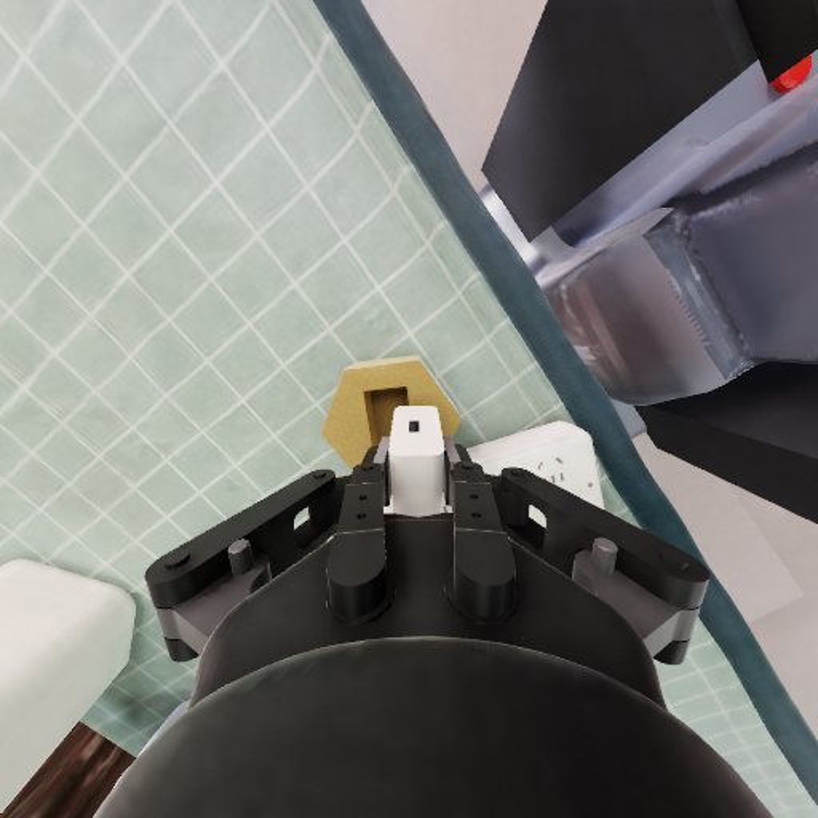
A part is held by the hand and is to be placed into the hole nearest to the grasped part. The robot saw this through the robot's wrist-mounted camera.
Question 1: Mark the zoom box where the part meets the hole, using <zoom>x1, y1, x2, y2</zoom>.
<zoom>310, 330, 490, 510</zoom>
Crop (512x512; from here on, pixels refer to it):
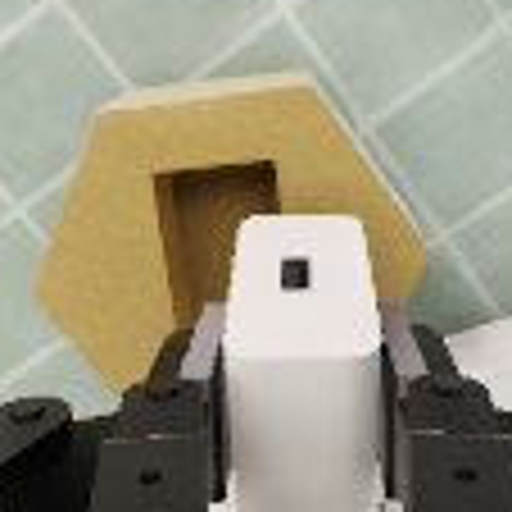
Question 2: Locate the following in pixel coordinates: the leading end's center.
(301, 312)
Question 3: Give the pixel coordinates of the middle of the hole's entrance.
(227, 275)
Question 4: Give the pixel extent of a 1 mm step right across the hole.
4.3
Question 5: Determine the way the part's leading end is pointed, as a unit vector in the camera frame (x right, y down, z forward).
[0.02, -0.45, 0.89]
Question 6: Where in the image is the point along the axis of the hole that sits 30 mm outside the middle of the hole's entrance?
(213, 326)
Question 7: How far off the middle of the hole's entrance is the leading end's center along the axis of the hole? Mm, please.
Unclear at this size: roughly 3 to 22 mm. A closer look would settle it.
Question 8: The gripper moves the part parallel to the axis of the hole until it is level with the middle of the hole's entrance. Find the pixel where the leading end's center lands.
(301, 301)
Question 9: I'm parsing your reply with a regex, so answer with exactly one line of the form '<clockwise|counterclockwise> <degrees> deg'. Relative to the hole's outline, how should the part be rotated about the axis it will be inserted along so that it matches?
counterclockwise 5.4 deg
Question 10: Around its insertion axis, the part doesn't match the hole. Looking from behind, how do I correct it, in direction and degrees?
Counter-clockwise by 5.4°
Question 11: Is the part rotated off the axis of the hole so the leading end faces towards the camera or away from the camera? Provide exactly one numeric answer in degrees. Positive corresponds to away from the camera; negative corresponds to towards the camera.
-10.8
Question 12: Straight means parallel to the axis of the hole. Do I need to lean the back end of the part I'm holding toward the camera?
Yes.
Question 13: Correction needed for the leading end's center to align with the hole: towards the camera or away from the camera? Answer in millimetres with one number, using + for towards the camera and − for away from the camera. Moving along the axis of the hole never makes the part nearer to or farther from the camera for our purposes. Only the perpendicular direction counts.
+4.2
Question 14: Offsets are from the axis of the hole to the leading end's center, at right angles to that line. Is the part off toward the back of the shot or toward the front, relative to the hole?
Toward the back
